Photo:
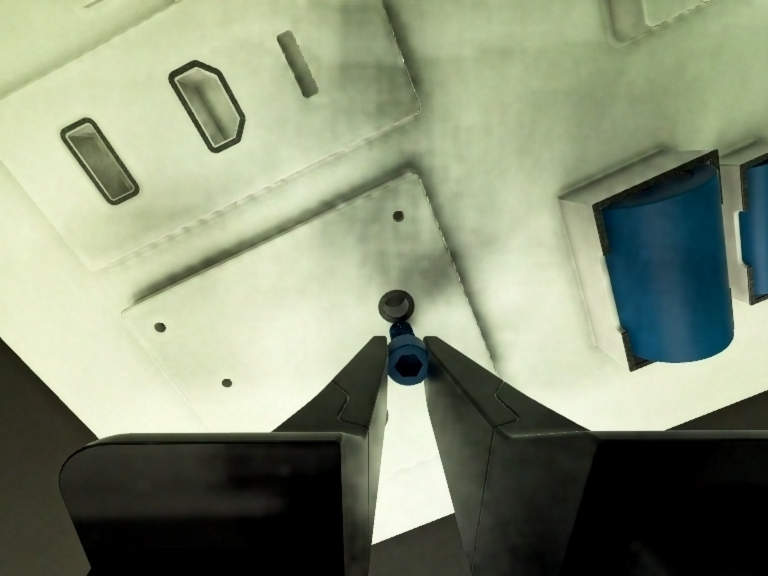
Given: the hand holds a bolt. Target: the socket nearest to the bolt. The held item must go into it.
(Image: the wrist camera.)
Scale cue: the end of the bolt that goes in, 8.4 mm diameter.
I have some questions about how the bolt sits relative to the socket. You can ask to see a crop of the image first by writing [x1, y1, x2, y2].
[300, 270, 450, 420]
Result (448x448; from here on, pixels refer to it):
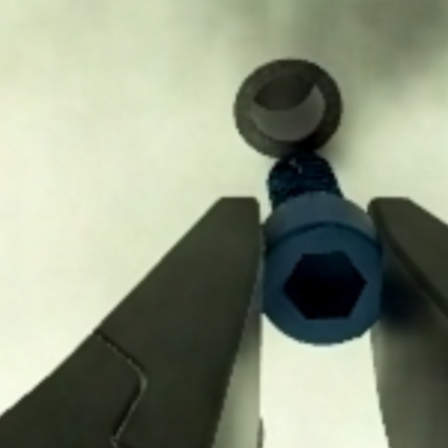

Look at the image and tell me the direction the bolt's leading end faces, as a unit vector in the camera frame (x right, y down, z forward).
[-0.02, -0.21, 0.98]

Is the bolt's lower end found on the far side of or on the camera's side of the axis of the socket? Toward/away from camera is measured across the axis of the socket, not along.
far side

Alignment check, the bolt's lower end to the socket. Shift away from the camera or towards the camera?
towards

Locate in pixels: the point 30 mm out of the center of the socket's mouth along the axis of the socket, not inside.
[323, 236]

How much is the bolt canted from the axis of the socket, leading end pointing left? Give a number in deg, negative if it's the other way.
-1

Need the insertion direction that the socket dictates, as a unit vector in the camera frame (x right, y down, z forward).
[-0.08, -0.34, 0.94]

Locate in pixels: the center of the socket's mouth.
[288, 110]

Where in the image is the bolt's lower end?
[300, 182]

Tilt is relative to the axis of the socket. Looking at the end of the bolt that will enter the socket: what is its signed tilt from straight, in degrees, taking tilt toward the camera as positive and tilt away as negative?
-8°

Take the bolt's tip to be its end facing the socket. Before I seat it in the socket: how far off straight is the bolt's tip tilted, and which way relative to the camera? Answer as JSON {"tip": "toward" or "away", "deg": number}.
{"tip": "away", "deg": 8}

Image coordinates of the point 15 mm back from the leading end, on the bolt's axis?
[310, 228]

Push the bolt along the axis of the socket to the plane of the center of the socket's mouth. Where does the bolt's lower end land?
[298, 174]

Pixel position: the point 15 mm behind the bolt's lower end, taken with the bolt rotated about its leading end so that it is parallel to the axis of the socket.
[317, 245]
